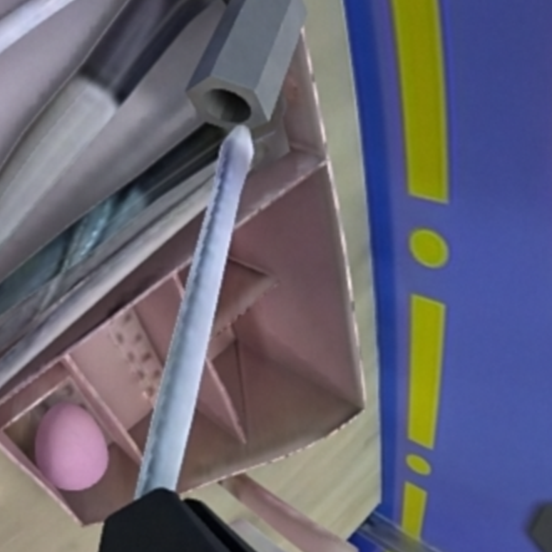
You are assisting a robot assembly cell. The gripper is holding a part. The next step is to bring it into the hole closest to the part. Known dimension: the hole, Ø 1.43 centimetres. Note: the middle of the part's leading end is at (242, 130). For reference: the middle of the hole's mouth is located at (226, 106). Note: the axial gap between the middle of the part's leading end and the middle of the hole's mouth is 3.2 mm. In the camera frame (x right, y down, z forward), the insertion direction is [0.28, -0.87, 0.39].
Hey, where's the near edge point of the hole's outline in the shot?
(232, 91)
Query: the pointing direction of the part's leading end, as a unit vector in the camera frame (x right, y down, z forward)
[0.16, -0.79, 0.59]
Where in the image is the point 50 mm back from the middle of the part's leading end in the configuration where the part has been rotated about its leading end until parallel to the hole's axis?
(179, 299)
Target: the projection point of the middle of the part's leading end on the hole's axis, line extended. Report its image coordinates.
(222, 115)
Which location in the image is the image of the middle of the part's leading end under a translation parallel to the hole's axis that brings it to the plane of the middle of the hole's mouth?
(245, 121)
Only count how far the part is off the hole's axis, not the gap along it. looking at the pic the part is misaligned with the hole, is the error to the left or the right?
to the right
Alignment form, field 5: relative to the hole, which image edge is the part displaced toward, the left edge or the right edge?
Right edge
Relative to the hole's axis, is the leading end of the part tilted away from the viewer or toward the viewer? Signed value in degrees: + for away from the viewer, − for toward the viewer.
13
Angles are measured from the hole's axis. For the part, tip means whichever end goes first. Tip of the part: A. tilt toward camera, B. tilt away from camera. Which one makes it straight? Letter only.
A
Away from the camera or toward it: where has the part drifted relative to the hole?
Away from it
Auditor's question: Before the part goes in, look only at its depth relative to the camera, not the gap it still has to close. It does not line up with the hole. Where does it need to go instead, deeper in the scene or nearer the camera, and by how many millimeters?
Nearer the camera, 3.4 mm
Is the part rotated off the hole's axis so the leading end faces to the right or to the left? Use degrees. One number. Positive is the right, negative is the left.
-4
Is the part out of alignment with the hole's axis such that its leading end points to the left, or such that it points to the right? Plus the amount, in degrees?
Left, 4°
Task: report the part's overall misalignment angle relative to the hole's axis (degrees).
14°
